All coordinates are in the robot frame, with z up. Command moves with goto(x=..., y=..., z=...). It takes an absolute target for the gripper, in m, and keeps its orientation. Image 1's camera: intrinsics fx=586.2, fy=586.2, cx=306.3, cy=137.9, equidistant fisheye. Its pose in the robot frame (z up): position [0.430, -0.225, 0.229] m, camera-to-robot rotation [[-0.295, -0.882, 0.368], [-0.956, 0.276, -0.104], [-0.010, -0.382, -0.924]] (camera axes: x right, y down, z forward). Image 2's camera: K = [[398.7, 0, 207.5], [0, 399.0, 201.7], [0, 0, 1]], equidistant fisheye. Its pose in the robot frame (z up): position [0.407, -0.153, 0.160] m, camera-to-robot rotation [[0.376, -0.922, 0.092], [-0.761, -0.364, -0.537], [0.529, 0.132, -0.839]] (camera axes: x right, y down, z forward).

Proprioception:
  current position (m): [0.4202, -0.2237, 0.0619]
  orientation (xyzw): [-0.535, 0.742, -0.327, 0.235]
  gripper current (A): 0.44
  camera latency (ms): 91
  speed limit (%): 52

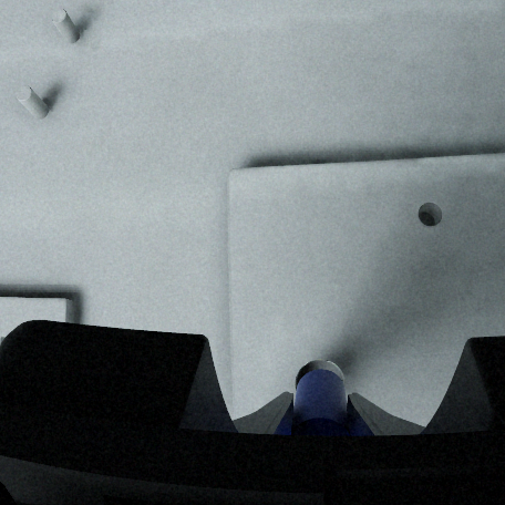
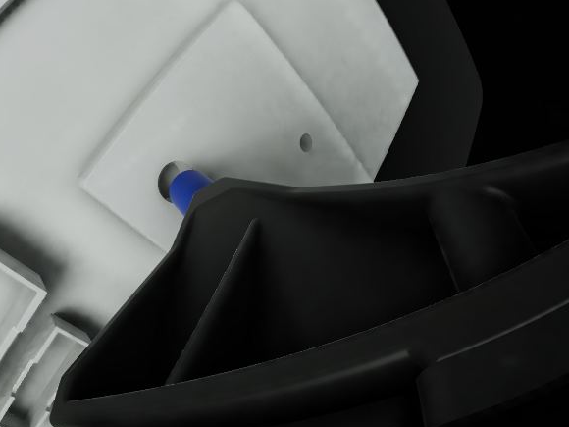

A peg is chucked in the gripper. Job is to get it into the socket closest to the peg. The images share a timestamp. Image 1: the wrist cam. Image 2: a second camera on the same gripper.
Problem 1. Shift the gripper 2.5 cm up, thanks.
goto(x=0.4202, y=-0.2237, z=0.0869)
